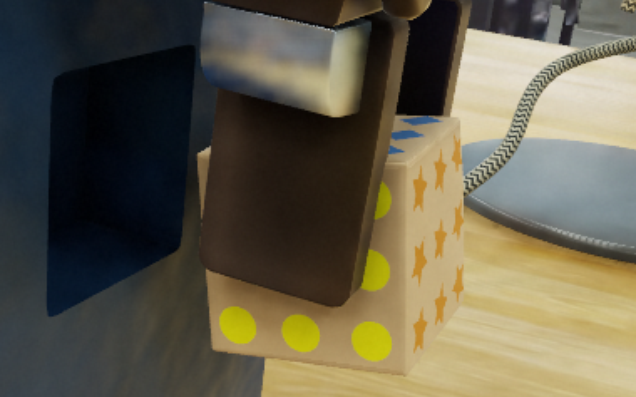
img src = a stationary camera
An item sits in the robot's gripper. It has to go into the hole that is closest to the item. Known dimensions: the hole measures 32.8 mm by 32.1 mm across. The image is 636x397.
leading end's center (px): [244, 223]
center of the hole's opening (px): [125, 173]
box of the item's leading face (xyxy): [189, 108, 289, 352]
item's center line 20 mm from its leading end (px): [368, 234]
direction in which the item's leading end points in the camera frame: [-0.93, -0.07, 0.37]
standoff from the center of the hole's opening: 9 mm

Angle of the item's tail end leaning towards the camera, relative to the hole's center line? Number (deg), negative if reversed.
1

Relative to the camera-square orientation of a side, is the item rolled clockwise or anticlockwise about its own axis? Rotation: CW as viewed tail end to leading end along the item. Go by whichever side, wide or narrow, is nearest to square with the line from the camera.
anticlockwise

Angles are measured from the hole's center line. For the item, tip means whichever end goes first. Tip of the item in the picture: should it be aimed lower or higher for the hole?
higher

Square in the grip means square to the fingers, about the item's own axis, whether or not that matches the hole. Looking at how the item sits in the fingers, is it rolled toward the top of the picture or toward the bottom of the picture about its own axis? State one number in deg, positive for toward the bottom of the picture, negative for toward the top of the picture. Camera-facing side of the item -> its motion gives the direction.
0

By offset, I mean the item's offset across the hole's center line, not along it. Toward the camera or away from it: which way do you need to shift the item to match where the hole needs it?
Toward

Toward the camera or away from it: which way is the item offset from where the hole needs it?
Away

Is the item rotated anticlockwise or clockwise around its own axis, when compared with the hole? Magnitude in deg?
1° anticlockwise
